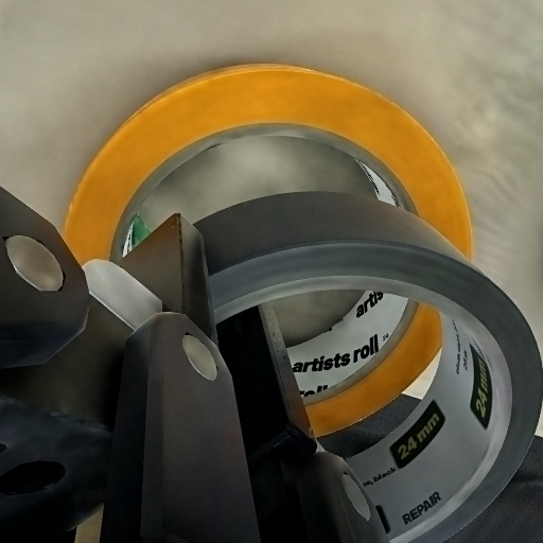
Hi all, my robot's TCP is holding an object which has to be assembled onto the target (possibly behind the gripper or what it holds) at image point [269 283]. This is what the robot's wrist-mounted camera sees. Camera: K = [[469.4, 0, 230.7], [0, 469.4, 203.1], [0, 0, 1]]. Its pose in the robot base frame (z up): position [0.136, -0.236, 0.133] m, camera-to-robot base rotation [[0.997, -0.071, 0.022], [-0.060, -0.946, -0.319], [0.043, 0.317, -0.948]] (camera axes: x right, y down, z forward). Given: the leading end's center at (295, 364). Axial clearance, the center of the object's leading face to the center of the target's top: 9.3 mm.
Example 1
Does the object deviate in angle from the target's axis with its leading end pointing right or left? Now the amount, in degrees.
Left, 1°
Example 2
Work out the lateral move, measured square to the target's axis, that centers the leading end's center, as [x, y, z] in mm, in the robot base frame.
[-4.8, 18.3, 0.0]
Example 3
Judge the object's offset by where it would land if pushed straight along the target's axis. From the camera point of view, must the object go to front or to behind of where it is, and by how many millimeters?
To front, 18.9 mm
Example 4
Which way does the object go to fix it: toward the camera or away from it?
Toward the camera, 18.9 mm.
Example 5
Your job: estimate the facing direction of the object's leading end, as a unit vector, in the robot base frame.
[-0.03, 0.07, -1.00]
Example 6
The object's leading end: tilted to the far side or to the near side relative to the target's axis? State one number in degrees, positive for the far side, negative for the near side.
-5
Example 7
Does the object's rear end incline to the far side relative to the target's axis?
Yes
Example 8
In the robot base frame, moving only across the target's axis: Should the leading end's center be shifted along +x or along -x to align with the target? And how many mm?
-x, 4.8 mm
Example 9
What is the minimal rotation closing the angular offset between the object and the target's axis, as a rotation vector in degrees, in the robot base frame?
[-4, -2, 0]
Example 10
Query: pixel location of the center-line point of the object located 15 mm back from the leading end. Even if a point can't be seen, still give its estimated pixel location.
(309, 412)
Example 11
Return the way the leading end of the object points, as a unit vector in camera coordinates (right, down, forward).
[-0.08, -0.38, 0.92]
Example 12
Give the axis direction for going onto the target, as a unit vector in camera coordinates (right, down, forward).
[-0.04, -0.32, 0.95]
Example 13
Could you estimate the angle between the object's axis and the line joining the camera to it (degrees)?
43°
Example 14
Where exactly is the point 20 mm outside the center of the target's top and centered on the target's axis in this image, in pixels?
(280, 327)
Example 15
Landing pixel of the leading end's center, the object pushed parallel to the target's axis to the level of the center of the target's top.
(289, 342)
